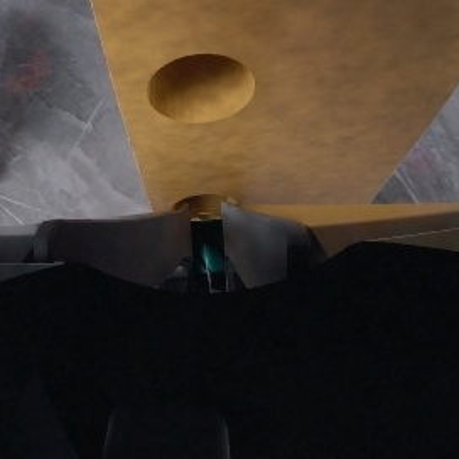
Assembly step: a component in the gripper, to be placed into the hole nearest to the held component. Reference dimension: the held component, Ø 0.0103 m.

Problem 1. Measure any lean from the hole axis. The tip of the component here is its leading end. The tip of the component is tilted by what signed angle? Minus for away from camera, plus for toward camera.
+27°
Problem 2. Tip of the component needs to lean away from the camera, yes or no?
Yes
